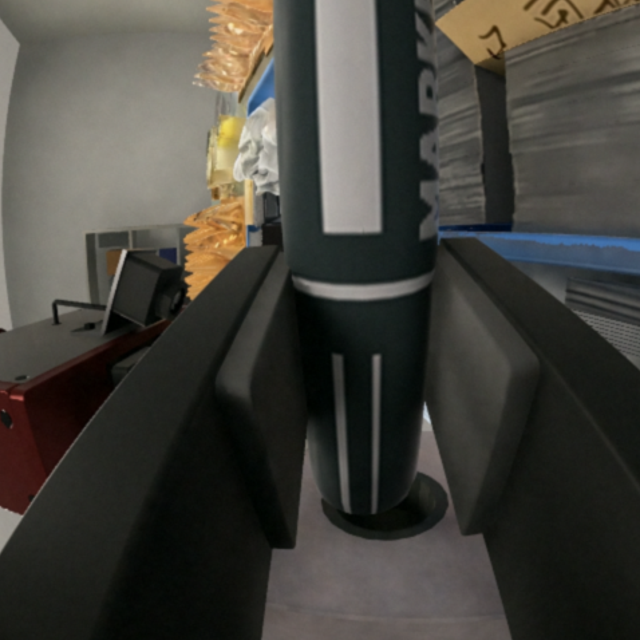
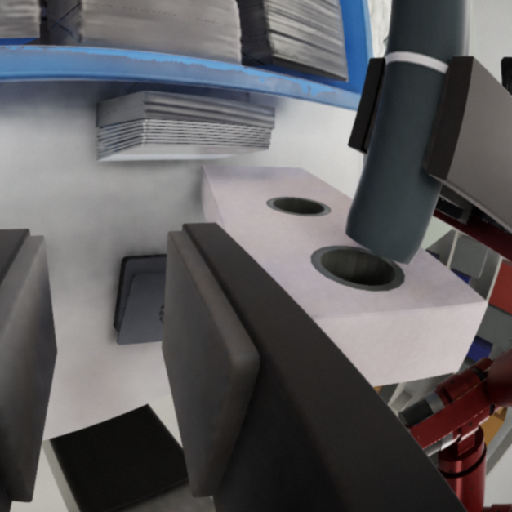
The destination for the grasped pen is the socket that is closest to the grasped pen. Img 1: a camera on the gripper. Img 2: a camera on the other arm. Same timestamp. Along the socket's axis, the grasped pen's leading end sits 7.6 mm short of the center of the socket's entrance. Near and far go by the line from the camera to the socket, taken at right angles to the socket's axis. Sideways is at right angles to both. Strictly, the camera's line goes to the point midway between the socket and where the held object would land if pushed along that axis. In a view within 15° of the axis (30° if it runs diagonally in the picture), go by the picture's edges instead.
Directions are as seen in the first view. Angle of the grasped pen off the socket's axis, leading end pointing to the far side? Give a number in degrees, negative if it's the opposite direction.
15

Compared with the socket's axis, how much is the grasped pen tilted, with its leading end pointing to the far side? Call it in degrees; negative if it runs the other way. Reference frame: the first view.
15

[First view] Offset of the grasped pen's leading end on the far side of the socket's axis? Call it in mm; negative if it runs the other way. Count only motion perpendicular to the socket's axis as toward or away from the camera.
-2.1

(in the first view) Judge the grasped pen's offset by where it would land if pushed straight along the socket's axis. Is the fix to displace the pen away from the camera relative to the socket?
Yes

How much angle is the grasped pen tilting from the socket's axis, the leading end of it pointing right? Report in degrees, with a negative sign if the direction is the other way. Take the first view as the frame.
0

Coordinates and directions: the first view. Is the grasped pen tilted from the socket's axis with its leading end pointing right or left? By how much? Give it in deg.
0 degrees
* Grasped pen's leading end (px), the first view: [364, 477]
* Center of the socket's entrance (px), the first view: [385, 498]
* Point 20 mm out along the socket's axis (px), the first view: [386, 423]
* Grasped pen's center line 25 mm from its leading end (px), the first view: [362, 385]
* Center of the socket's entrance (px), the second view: [358, 265]
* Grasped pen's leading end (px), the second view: [378, 246]
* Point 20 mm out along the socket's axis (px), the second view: [370, 195]
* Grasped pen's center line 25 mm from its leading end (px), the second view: [408, 155]
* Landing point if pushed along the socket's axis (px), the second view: [372, 272]
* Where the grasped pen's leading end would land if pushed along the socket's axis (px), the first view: [364, 504]
